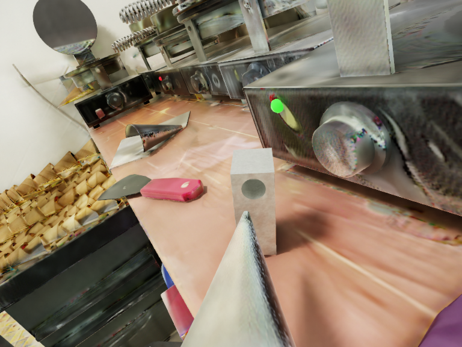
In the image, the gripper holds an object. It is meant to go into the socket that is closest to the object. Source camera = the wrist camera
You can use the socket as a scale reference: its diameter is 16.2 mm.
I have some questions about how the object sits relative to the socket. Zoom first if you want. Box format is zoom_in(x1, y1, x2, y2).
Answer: zoom_in(170, 160, 300, 290)
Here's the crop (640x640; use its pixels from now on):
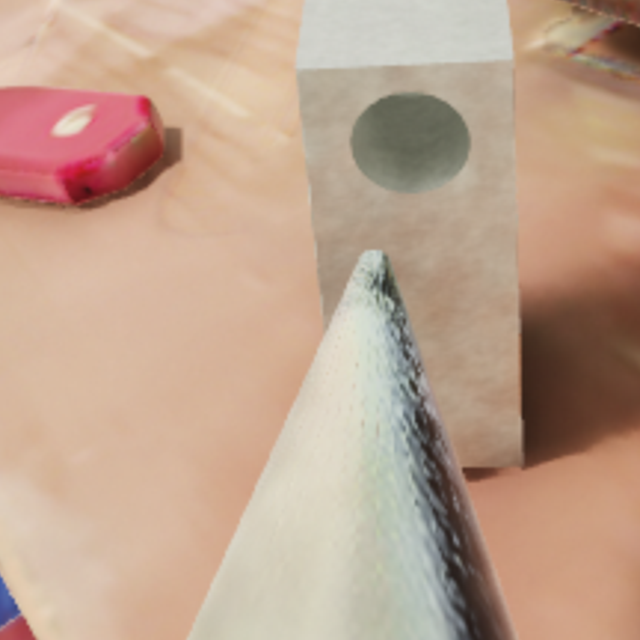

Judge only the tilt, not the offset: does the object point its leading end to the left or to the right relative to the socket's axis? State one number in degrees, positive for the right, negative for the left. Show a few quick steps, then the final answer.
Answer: Leading end at [375, 253]
30 mm back along its center line: [367, 419]
If it were straight, that would be at [368, 423]
The difference has a component of 1.5 px to the left
At about 9.29 px/mm, that's 1.5 / 9.29 = 0.2 mm
Its back end leans asin(0.2 / 30) = 0° that way
Answer: 0

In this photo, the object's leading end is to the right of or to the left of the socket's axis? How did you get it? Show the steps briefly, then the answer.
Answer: Leading end at [375, 253], socket at [410, 143]
Gap along the axis ≈ 19.0 mm
Pushed straight in, it lands at [378, 169]
Its miss has a component of 31.2 px to the left
Scale that way ≈ 7.34 px/mm
Offset = 31.2 / 7.34 = 4.3 mm
Answer: left

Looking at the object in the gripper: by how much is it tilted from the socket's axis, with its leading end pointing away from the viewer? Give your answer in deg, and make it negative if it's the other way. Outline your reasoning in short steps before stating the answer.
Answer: Leading end at [375, 253]
30 mm back along its center line: [367, 419]
If it were straight, that would be at [368, 423]
The difference has a component of 3.9 px toward the viewer
At about 6.97 px/mm, that's 3.9 / 6.97 = 0.6 mm
Its back end leans asin(0.6 / 30) = 1° that way, so its leading end points away from the viewer
Answer: 1

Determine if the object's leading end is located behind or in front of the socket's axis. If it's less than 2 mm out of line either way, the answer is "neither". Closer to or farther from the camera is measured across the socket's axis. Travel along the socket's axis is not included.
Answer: behind

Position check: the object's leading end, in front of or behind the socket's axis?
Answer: behind

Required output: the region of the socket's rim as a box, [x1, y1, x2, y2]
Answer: [350, 92, 470, 193]

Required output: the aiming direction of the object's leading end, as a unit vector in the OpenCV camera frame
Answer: [0.07, -0.48, 0.88]
